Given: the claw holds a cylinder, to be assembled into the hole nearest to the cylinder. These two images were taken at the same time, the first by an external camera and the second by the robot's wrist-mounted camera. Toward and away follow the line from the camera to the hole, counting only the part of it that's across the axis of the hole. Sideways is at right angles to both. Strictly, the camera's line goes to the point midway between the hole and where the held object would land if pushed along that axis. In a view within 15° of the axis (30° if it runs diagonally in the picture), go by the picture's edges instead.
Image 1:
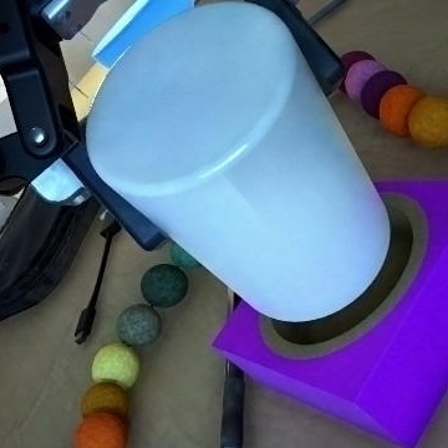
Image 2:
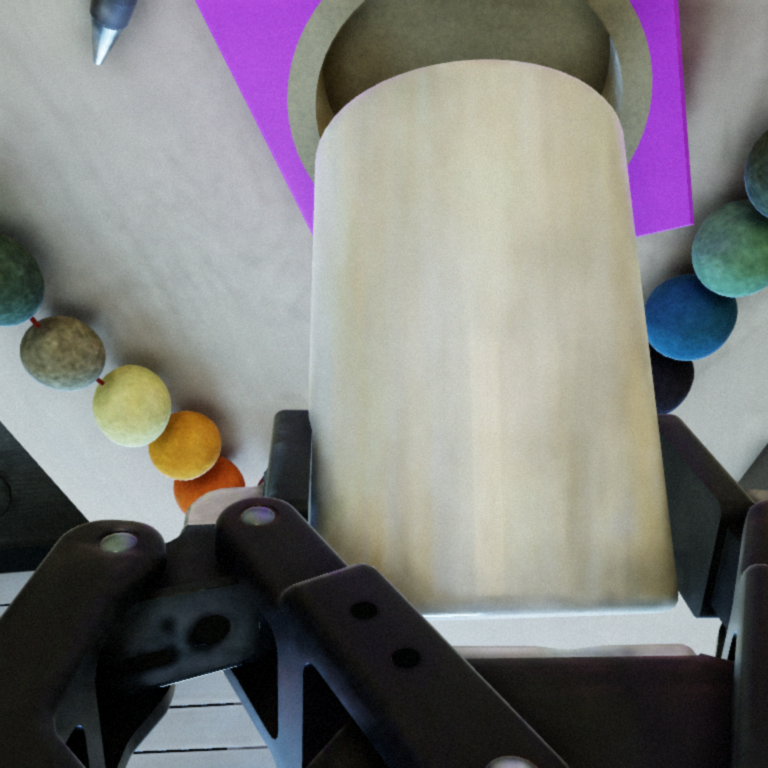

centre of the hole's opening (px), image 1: (337, 271)
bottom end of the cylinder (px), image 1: (309, 246)
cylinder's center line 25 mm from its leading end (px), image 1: (283, 213)
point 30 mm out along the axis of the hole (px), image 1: (288, 223)
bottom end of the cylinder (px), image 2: (467, 154)
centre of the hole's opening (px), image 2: (467, 116)
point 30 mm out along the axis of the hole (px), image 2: (472, 198)
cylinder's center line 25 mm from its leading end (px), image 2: (473, 263)
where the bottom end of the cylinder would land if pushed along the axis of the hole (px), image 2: (464, 112)
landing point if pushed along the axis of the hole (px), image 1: (335, 271)
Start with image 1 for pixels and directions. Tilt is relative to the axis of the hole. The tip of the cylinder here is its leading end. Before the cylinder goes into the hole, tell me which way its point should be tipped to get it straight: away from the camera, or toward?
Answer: Toward
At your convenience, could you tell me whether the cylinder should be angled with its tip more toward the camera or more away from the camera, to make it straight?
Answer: Toward
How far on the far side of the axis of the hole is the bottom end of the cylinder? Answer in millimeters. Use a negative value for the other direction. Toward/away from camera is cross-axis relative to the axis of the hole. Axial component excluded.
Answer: 0.8
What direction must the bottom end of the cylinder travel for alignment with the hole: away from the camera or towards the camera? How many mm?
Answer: 0.8 mm towards
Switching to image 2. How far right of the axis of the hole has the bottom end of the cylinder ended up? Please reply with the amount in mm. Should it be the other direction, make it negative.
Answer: -0.5
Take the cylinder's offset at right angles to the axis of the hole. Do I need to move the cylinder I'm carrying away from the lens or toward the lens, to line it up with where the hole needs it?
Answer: I need to move it away from the lens.
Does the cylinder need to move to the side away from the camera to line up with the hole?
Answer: Yes
